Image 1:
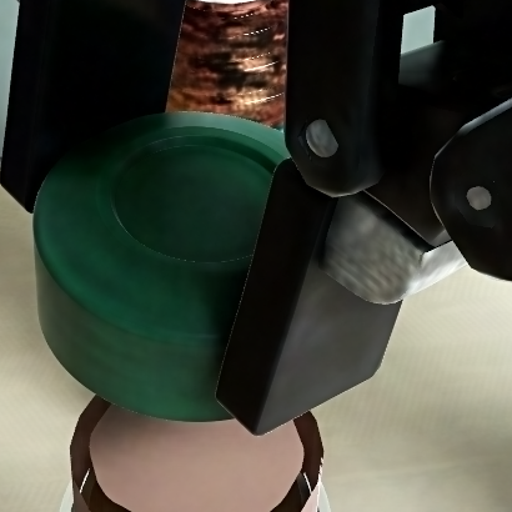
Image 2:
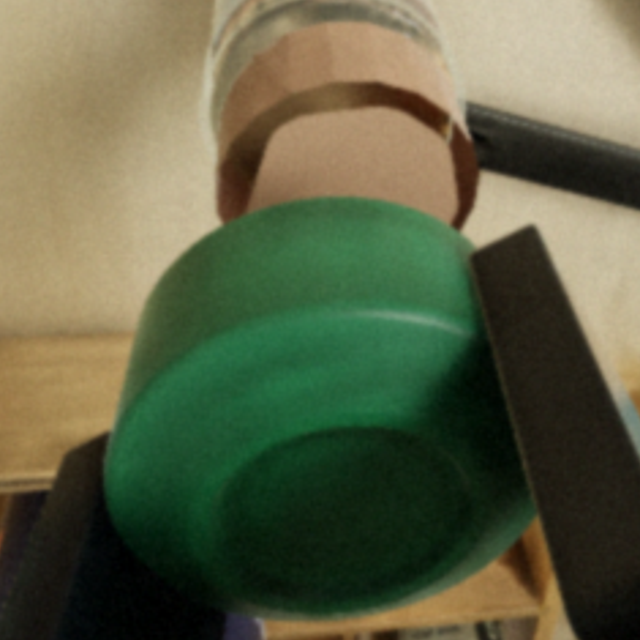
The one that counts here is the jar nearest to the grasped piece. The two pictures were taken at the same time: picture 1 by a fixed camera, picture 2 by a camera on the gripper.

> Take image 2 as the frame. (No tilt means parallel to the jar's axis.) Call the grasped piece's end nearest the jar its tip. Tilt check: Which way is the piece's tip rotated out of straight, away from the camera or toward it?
The tip is rotated 4° away from the camera.

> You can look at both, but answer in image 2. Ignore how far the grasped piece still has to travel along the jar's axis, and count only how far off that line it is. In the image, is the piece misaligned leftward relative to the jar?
Yes
